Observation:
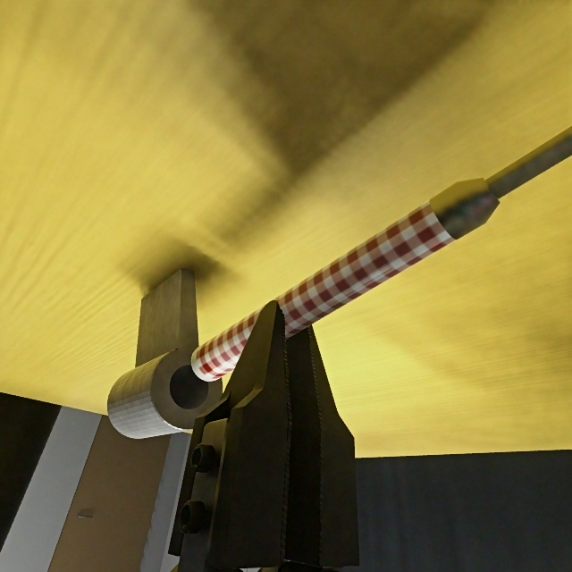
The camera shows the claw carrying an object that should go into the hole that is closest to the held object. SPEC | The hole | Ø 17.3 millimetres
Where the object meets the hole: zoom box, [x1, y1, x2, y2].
[120, 280, 270, 430]
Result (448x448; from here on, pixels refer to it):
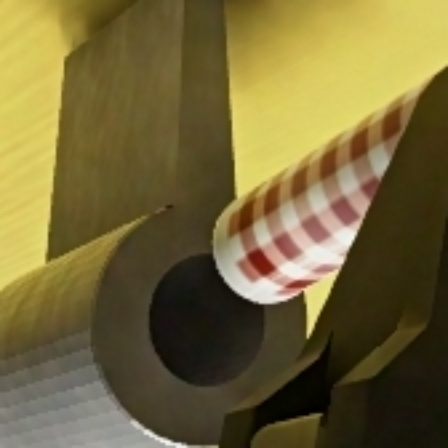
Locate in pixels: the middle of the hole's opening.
(209, 318)
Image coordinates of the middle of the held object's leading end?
(255, 253)
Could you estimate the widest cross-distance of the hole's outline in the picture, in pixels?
133 px
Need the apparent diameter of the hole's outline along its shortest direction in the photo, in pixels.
116 px
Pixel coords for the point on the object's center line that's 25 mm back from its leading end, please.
(370, 182)
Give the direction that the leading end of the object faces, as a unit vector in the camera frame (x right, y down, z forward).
[-0.66, 0.46, 0.59]
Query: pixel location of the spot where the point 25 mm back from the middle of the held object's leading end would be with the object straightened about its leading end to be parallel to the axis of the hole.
(376, 207)
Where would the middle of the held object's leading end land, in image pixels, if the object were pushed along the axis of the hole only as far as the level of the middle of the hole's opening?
(206, 272)
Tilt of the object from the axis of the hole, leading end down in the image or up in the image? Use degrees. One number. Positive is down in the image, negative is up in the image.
7
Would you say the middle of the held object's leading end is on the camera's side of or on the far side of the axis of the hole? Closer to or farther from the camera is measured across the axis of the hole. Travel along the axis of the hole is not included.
Far side
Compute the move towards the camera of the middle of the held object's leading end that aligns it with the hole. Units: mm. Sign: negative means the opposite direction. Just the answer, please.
2
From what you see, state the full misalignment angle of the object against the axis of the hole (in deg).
7 degrees
